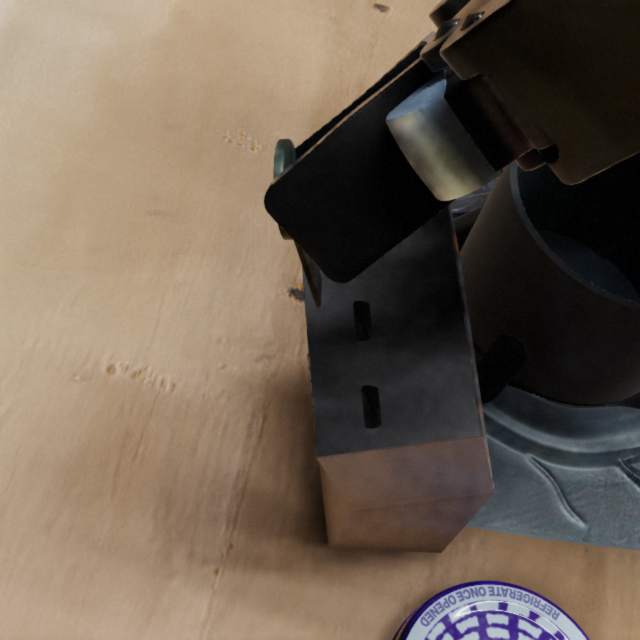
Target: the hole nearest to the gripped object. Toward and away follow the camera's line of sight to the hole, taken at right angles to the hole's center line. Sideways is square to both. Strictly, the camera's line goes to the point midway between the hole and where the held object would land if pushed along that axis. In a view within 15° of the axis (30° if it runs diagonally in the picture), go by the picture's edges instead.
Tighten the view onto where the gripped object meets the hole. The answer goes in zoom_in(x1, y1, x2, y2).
zoom_in(260, 220, 410, 370)
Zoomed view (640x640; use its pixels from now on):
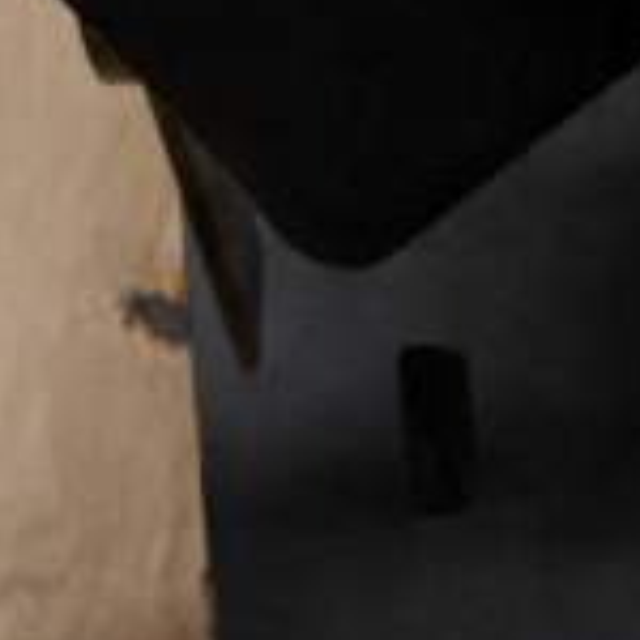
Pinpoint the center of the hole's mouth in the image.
(438, 428)
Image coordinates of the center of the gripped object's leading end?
(253, 311)
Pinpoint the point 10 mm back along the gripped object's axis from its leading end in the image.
(227, 226)
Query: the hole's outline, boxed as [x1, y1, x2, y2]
[397, 344, 480, 517]
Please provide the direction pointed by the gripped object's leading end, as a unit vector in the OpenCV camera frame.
[0.13, 0.40, 0.91]
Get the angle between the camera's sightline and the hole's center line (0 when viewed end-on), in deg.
25 degrees
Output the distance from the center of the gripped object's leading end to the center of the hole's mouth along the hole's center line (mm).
19.9 mm
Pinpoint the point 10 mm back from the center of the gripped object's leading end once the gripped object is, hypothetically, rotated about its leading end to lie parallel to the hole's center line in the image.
(214, 229)
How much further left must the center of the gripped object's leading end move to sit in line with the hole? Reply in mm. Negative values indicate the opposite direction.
-6.6
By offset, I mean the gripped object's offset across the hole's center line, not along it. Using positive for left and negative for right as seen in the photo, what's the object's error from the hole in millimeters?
+6.6 mm
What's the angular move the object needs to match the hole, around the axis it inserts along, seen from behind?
6 degrees counterclockwise
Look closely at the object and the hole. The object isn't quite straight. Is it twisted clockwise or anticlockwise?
clockwise
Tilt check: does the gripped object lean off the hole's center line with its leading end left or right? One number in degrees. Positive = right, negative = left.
-4
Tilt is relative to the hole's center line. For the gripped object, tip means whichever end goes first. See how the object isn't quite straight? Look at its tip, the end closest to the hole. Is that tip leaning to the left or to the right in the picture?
Left
